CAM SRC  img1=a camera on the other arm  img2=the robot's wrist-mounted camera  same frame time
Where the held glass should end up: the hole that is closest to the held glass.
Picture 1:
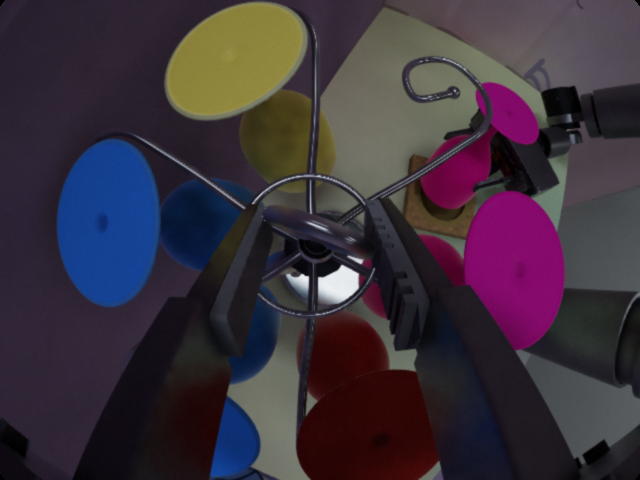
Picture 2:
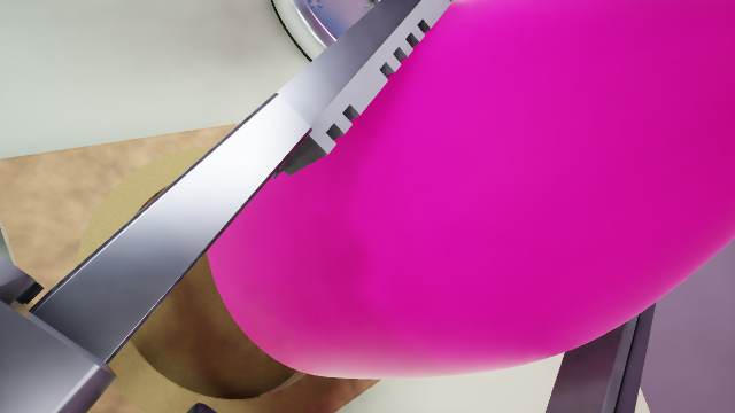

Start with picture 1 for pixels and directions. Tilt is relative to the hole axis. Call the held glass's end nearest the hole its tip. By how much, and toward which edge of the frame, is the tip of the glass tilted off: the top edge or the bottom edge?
8.8° toward the bottom edge

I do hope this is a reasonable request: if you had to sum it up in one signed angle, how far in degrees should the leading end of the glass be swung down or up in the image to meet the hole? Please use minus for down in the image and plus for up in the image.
+8.8°

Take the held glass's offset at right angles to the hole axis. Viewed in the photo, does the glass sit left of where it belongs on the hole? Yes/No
Yes

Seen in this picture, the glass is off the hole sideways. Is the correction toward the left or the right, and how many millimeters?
Toward the right, 14 mm

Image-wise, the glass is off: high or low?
High

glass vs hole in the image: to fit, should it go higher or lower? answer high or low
low
